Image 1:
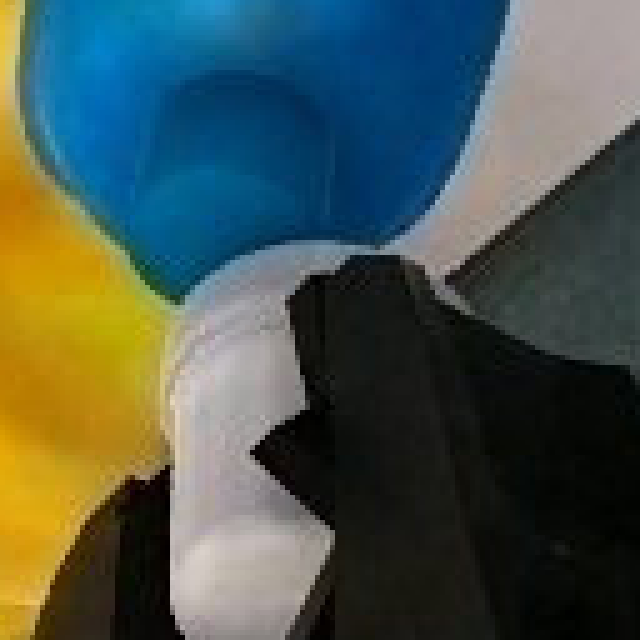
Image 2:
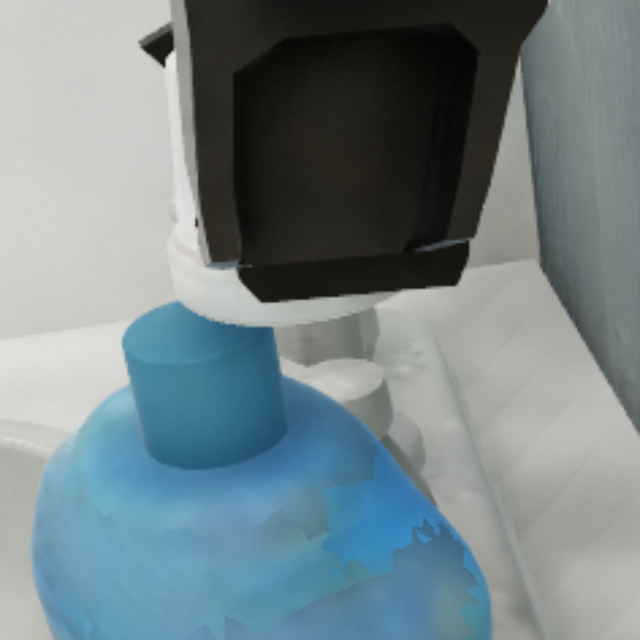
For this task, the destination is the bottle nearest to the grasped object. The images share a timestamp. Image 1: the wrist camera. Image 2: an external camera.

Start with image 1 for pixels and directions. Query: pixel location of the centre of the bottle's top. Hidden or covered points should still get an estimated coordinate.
(223,246)
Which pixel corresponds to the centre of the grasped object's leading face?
(327,362)
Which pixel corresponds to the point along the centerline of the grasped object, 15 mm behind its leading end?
(316,510)
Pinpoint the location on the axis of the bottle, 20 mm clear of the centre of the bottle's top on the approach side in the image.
(191,439)
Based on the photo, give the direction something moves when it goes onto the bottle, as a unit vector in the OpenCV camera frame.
[0.08, -0.56, 0.82]
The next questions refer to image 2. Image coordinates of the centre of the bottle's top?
(194,324)
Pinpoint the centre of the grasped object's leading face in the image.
(299,273)
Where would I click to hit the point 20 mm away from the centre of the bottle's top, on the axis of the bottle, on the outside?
(158,140)
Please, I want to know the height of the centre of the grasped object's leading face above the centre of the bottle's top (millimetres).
4 mm
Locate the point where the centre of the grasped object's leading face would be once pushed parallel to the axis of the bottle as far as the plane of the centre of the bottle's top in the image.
(305,309)
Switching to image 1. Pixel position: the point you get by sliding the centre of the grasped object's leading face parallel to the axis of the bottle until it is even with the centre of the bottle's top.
(331,326)
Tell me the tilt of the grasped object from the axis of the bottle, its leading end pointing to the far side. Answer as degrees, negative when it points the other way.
0
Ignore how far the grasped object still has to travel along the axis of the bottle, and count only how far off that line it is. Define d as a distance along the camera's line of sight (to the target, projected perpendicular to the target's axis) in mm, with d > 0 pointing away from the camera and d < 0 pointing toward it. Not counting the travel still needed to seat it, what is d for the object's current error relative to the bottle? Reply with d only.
7
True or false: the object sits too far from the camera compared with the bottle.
True
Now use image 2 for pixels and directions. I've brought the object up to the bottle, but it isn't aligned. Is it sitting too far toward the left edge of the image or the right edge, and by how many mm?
The right edge, 11 mm
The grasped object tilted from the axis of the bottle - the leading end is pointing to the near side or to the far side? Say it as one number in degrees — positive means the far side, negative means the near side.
-1
